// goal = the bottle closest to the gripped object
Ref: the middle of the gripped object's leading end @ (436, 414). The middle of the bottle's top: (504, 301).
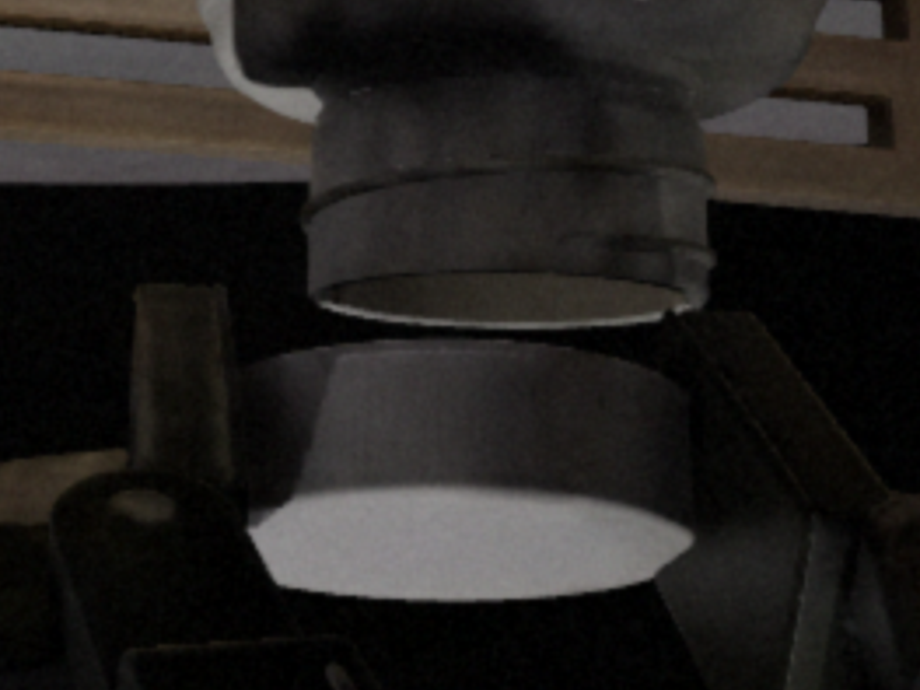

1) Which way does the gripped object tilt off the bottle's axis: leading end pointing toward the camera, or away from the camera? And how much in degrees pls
10 degrees away

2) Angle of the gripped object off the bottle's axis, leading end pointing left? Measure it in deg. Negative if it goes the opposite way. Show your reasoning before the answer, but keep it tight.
Leading end at (436, 414)
10 mm back along its center line: (440, 535)
If it were straight, that would be at (436, 538)
The difference has a component of 4.3 px right
At about 12.72 px/mm, that's 4.3 / 12.72 = 0.3 mm
Its rear end leans asin(0.3 / 10) = 2° that way, so its leading end points left
=> +2

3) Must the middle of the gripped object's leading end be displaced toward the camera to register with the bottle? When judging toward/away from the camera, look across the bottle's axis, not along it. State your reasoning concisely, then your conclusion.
Leading end at (436, 414), bottle at (504, 301)
Gap along the axis ≈ 11.6 mm
Pushed straight on, it lands at (436, 273)
Its miss has a component of 27.5 px toward the camera
Scale that way ≈ 1.8 px/mm
Offset = 27.5 / 1.8 = 15.3 mm
=> no
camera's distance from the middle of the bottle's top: 18.9 cm
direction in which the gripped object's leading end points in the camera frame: [0.05, -0.92, 0.39]
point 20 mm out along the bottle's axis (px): (505, 529)
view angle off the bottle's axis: 81 degrees
